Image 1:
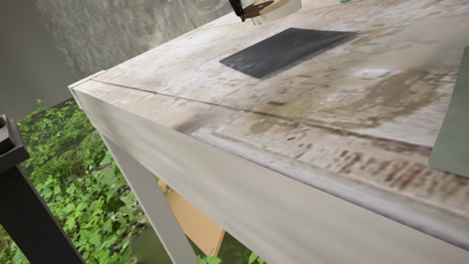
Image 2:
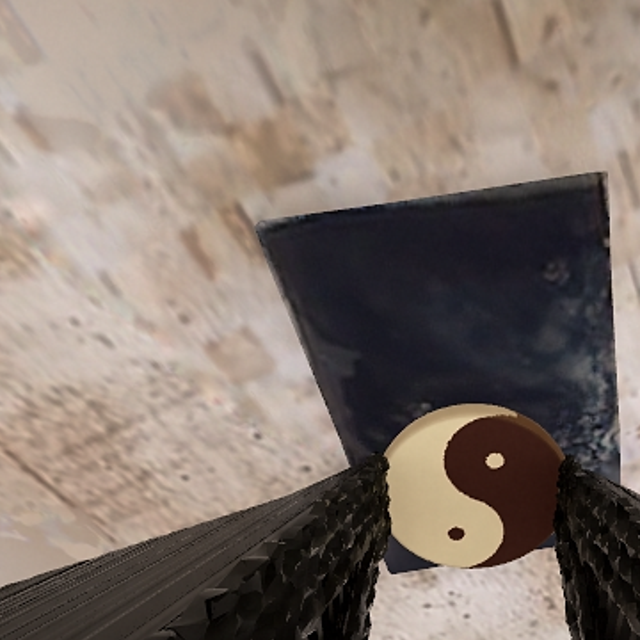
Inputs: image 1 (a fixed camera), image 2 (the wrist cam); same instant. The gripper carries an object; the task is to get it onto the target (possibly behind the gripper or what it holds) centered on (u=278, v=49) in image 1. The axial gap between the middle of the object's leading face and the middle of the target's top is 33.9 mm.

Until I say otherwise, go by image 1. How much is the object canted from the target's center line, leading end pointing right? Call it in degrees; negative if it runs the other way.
0
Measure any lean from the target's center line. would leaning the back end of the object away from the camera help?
yes
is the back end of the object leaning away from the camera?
no
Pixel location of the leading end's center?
[264, 8]
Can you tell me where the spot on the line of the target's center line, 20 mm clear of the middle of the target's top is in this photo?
[270, 25]
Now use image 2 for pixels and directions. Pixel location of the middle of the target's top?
[476, 410]
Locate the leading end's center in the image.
[475, 487]
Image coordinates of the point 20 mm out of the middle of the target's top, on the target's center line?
[475, 451]
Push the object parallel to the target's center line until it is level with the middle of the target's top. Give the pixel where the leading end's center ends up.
[476, 408]
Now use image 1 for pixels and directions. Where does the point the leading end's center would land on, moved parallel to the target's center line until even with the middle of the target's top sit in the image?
[278, 49]
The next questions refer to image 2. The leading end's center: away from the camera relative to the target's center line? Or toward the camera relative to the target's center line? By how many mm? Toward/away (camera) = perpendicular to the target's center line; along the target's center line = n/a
0.6 mm toward
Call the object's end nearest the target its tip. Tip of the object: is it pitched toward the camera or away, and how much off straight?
Away, 4°
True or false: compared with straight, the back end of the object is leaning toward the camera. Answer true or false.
true
